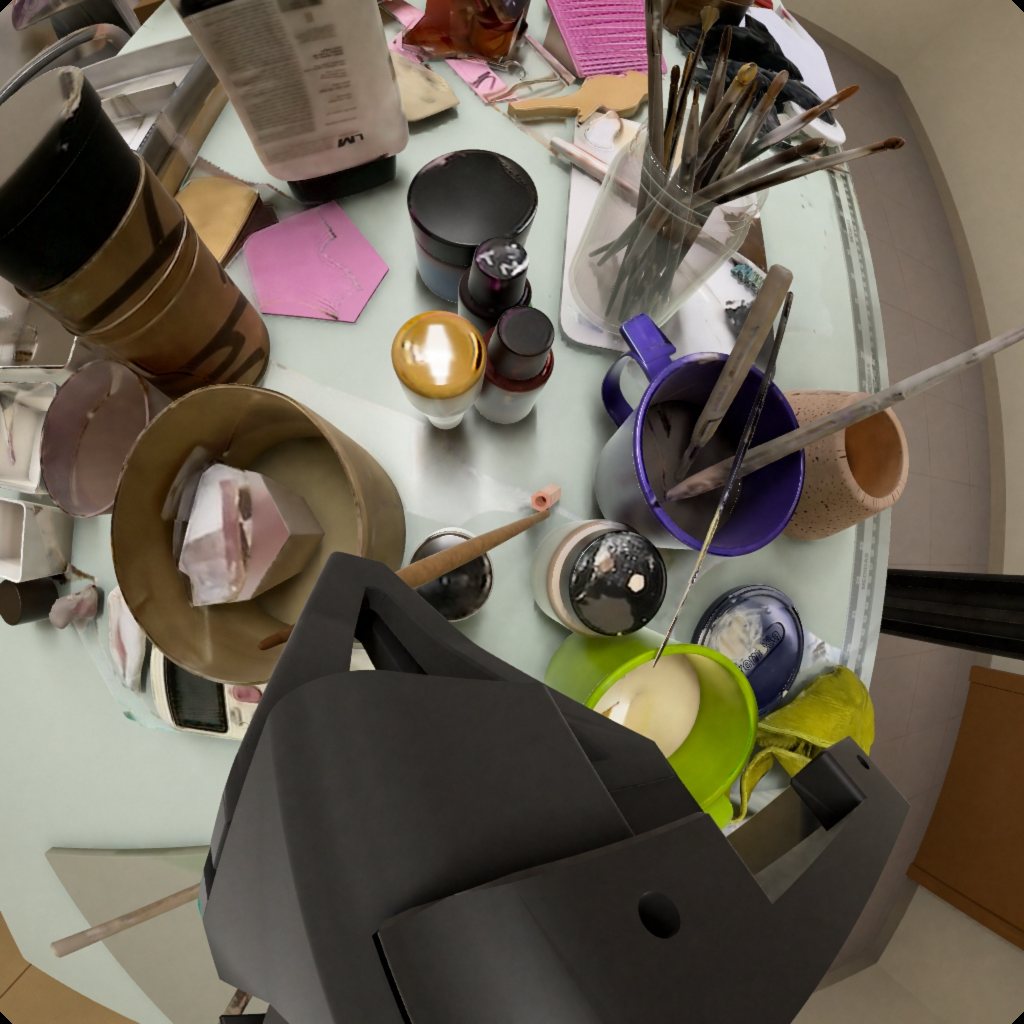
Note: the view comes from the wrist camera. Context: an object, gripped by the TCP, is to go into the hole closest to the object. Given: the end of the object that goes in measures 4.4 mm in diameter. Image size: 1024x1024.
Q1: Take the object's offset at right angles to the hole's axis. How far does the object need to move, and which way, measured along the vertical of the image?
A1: 5.3 mm toward the top
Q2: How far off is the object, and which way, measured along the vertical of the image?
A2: 5.3 mm toward the bottom
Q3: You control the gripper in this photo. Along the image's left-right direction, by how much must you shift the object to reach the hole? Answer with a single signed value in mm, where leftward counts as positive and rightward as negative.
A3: +3.5 mm
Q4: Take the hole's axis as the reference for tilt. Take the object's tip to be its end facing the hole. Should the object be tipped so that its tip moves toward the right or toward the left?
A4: Its tip should move toward the left.
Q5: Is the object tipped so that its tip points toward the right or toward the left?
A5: Its tip points toward the right.
